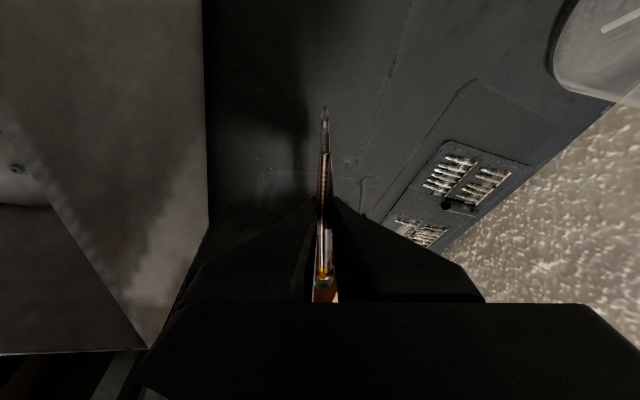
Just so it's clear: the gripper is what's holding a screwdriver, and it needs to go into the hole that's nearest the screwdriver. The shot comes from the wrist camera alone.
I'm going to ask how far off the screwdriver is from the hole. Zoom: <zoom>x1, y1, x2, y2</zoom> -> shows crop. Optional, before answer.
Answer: <zoom>280, 210, 380, 310</zoom>
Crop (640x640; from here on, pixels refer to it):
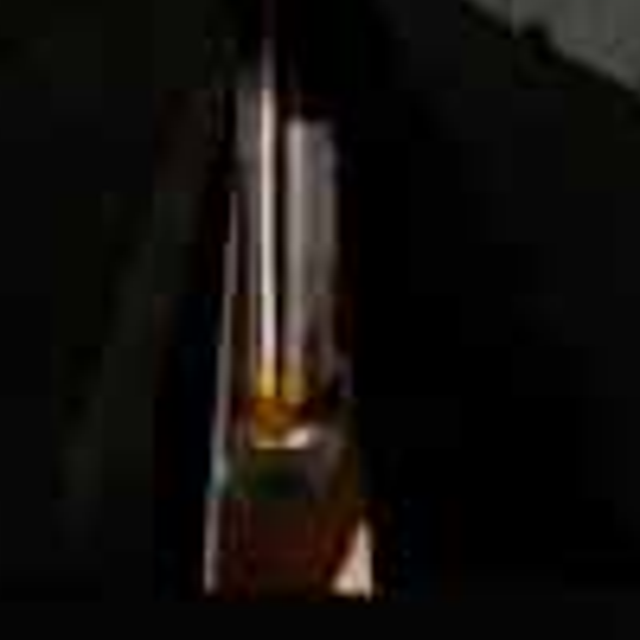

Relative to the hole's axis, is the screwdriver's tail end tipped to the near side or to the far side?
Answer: far side

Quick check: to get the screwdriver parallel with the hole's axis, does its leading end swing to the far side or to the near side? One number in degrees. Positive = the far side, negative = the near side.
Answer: 6

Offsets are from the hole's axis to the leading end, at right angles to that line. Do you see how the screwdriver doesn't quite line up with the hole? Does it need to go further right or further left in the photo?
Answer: It needs to go further left.

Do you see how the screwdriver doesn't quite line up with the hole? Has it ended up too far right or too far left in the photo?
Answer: It's ended up too far right.

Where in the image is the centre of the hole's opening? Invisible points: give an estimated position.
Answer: (273, 437)

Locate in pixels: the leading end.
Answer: (286, 401)

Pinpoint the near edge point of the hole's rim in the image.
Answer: (274, 501)

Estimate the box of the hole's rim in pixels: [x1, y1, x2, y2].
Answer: [209, 377, 337, 501]

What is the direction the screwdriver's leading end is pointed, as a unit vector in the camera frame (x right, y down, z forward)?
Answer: [0.01, 0.83, 0.55]

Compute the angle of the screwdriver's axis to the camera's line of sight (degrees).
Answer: 36

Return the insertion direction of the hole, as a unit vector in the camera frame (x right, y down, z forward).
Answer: [0.03, 0.77, 0.64]

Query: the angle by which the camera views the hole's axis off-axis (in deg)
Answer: 28

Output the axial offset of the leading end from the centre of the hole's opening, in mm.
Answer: 4.8

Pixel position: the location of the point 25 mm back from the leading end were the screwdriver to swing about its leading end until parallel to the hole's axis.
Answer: (283, 268)

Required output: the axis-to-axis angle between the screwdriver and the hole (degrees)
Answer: 7
